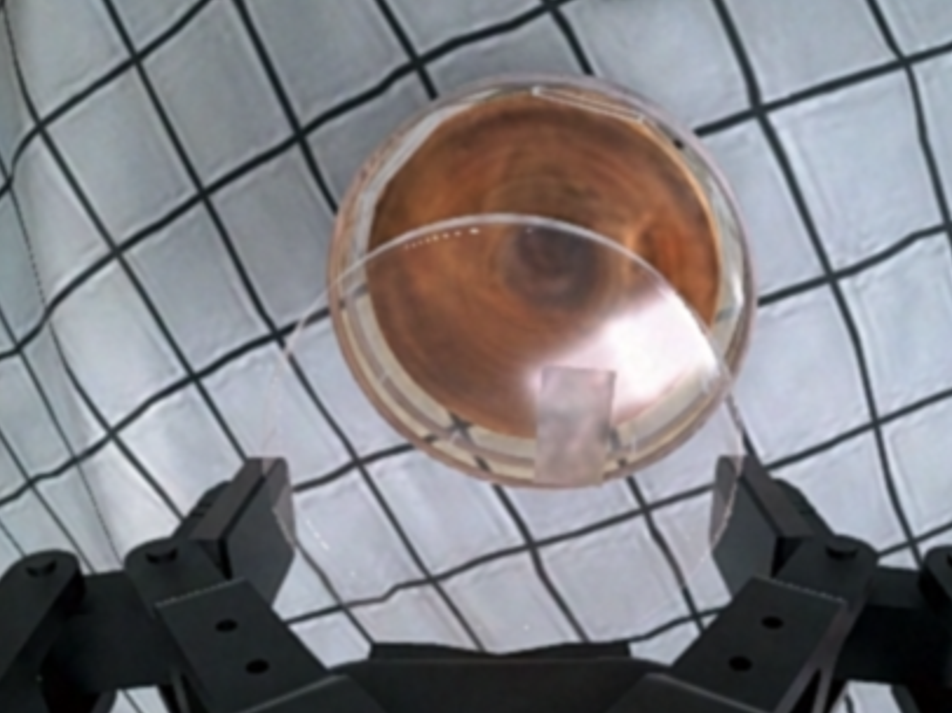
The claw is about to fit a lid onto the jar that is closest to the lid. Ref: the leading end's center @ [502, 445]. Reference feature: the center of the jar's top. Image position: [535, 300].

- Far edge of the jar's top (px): [473, 480]
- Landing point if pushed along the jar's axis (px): [511, 417]
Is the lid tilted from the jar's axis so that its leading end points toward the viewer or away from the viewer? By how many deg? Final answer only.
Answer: Away, 6 degrees
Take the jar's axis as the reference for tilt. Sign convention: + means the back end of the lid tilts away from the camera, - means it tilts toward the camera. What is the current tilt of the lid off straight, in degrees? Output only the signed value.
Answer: -6
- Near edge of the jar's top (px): [612, 86]
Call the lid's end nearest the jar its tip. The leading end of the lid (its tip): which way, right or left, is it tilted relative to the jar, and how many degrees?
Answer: Left, 7°
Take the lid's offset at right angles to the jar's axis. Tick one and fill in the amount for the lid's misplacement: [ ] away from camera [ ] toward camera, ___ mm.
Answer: Away from camera, 24.9 mm
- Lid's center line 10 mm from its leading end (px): [501, 468]
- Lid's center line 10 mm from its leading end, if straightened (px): [493, 472]
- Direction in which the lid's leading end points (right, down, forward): [-0.05, -0.33, 0.94]
